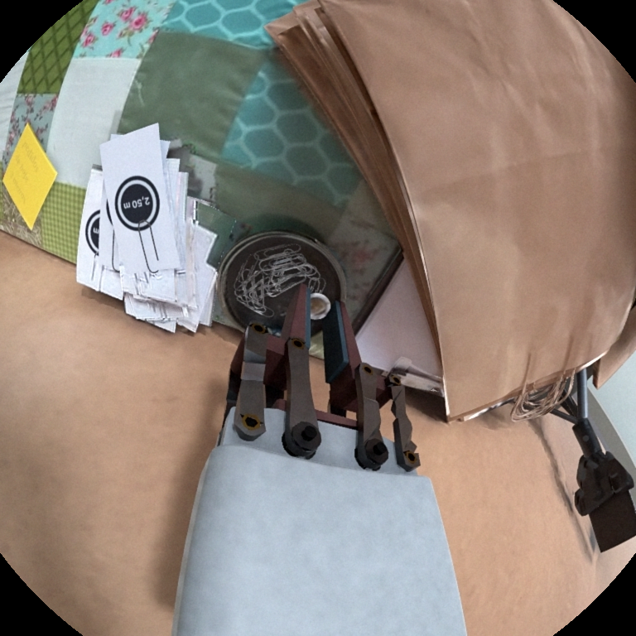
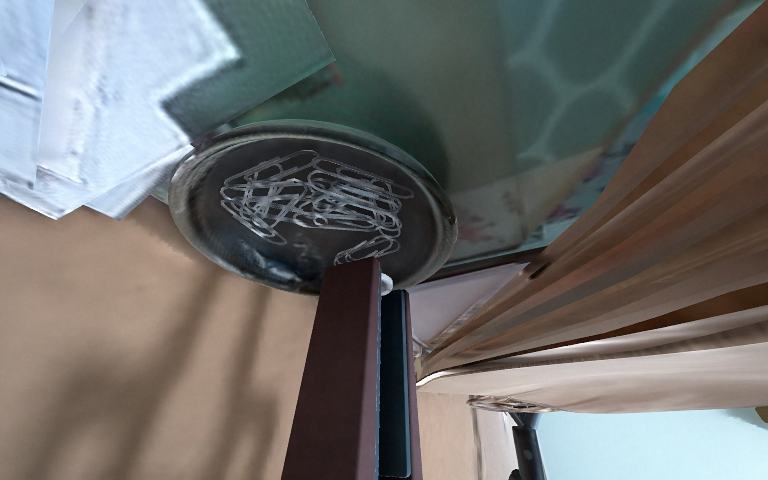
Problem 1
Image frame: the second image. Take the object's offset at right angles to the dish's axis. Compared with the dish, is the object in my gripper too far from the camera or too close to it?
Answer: It's too far from the camera.
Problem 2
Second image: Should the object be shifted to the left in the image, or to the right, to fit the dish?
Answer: It should be shifted to the left.
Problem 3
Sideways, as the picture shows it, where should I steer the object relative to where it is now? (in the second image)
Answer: Further left
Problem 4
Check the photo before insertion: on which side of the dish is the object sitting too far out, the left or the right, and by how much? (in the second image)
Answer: The right, 17.8 mm
